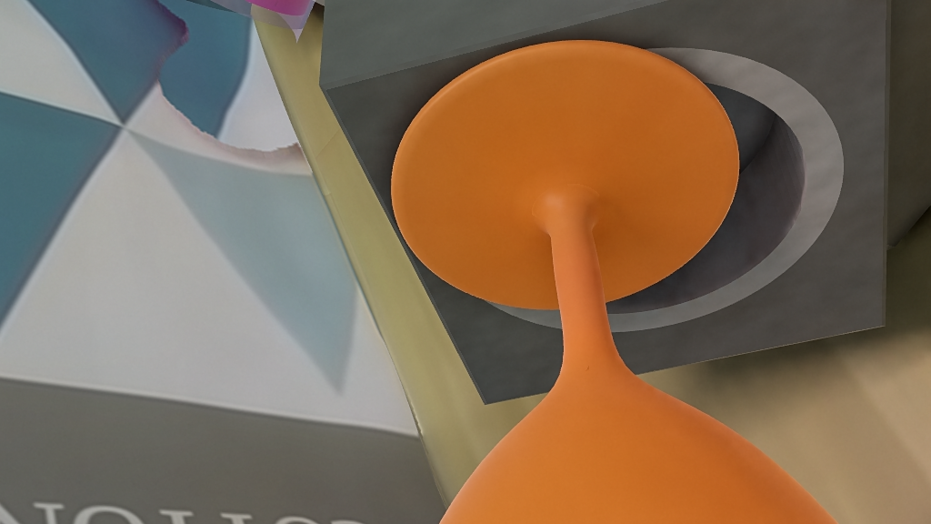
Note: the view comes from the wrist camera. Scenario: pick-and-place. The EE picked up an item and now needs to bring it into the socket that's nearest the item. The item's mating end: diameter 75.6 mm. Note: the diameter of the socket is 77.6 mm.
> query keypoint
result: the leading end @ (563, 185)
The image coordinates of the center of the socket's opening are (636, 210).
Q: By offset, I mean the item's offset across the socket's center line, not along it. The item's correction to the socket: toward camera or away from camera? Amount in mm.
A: Away from camera, 15.8 mm.
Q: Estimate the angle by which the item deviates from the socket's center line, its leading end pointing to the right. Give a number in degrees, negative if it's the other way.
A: -0.6
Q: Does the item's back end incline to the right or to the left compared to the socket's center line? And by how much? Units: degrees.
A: right, 0.6 degrees
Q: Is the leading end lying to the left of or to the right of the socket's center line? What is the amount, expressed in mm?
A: left, 15.0 mm
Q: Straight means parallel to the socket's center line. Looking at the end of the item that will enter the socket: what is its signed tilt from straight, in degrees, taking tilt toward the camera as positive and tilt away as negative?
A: -4.6°
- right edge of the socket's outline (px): (807, 180)
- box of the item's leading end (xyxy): [392, 38, 736, 302]
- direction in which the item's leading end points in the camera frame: [-0.04, -0.70, 0.71]
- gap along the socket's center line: 3.3 mm
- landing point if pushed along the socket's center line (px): (562, 175)
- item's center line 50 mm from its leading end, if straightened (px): (591, 374)
